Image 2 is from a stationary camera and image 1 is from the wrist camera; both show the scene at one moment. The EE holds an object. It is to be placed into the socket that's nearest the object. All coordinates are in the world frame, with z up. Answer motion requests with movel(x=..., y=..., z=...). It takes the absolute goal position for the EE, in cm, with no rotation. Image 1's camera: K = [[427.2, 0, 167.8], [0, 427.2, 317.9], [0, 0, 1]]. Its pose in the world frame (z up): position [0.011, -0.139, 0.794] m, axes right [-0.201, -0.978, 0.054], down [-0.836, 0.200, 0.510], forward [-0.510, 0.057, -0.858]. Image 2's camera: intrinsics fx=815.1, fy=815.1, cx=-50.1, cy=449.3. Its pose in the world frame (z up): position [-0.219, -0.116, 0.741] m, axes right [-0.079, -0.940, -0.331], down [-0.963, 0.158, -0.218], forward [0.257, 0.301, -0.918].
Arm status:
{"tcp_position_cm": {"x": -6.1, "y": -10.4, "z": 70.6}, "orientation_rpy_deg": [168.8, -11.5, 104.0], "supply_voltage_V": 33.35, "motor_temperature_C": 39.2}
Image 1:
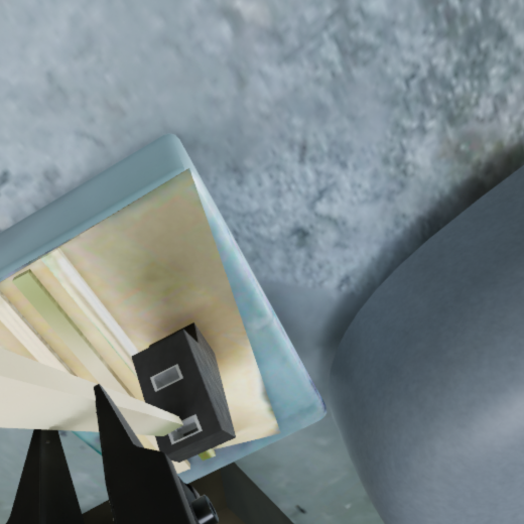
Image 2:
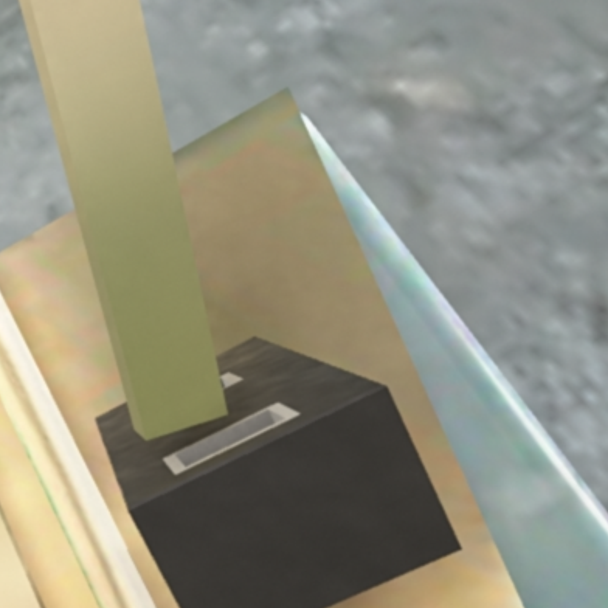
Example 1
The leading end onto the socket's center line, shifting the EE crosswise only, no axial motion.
movel(x=-6.1, y=-11.0, z=70.9)
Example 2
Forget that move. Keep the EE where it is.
movel(x=-6.1, y=-10.4, z=70.6)
